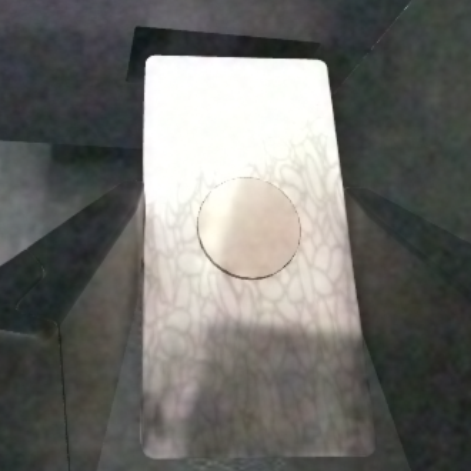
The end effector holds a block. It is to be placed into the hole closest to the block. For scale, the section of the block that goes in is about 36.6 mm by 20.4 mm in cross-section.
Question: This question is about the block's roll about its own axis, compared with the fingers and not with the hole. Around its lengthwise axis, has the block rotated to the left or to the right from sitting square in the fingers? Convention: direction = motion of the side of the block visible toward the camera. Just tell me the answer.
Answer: right

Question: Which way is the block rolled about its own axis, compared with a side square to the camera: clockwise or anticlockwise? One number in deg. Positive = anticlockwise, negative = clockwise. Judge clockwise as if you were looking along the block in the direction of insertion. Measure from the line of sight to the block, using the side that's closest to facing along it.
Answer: -10

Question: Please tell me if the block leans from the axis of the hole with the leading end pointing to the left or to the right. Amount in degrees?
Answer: 0 deg

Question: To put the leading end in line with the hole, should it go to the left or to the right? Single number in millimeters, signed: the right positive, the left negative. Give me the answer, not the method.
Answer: -2.2

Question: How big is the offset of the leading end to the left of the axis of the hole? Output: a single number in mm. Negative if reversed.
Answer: -2.2

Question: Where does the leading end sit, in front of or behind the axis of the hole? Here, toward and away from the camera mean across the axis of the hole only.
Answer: behind

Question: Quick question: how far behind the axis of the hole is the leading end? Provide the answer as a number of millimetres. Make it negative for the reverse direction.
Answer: +3.6

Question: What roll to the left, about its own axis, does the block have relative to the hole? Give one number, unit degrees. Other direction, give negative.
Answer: +5

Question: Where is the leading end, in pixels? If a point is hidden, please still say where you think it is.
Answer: (229,81)

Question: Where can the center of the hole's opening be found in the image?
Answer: (218,63)

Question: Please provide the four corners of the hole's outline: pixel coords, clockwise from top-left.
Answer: (135,25), (322,42), (286,94), (125,82)

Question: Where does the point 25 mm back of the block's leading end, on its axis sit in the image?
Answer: (235,191)

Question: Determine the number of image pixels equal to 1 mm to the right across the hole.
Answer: 4.7

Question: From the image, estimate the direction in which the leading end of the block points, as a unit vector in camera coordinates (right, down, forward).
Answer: [-0.01, -0.91, 0.42]

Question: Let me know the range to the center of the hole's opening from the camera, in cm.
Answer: 12.5 cm

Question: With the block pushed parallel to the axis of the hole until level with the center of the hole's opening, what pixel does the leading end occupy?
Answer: (229,71)

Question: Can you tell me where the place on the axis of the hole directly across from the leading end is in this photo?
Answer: (218,73)

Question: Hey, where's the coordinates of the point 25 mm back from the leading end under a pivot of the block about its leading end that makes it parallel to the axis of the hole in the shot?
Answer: (235,191)
